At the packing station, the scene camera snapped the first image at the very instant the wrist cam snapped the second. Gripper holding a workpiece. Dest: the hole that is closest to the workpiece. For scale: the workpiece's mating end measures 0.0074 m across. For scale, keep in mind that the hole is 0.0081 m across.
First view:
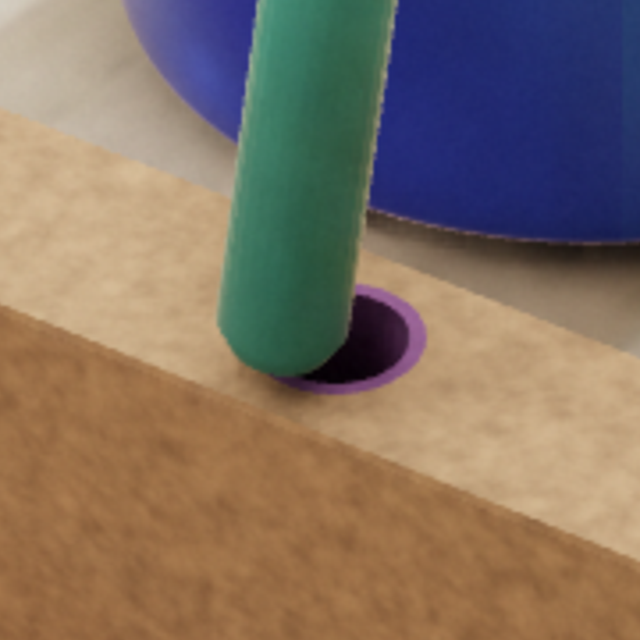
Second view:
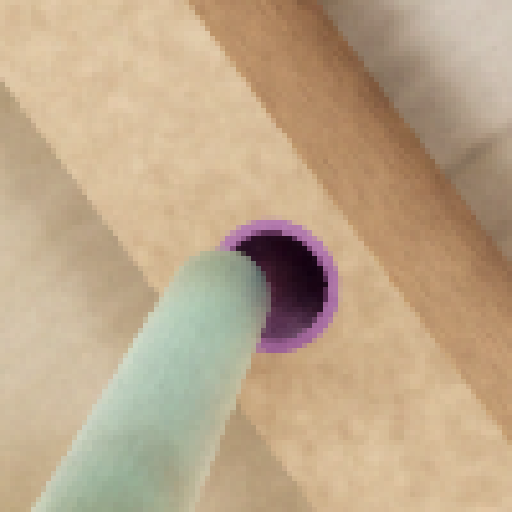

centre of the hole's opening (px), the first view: x=337, y=338
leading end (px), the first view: x=278, y=346
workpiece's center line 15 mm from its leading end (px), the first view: x=309, y=123
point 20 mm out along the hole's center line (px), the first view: x=328, y=49
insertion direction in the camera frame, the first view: [0.02, 0.79, 0.62]
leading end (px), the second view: x=221, y=295
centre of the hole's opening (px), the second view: x=272, y=286
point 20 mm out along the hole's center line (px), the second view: x=211, y=329
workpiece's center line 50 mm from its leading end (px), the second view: x=157, y=422
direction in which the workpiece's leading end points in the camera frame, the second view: [0.11, -0.15, 0.98]
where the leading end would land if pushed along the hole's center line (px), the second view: x=224, y=293
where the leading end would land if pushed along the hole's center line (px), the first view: x=279, y=359

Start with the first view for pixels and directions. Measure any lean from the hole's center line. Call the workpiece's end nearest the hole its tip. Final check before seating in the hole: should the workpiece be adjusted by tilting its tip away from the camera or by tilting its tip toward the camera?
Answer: It should be adjusted by tilting its tip 2.8° away from the camera.

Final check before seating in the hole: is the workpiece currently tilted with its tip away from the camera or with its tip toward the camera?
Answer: It is tilted with its tip 2.8° toward the camera.

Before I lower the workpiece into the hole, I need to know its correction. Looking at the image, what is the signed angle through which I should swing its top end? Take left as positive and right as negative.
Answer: 8.0°

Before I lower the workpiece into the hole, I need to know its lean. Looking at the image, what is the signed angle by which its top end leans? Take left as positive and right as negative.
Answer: -8.0°

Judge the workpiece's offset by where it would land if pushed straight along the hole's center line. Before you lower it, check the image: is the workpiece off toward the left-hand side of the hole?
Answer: Yes

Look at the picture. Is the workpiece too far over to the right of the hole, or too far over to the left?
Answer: left

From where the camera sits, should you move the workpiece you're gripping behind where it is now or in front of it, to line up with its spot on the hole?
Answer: Behind

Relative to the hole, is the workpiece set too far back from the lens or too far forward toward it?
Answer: Too far forward toward the lens, 1.8 mm.

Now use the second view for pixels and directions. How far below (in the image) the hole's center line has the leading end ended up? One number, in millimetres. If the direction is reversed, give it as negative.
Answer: +0.7

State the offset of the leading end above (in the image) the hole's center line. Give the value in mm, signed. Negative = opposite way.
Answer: -0.7
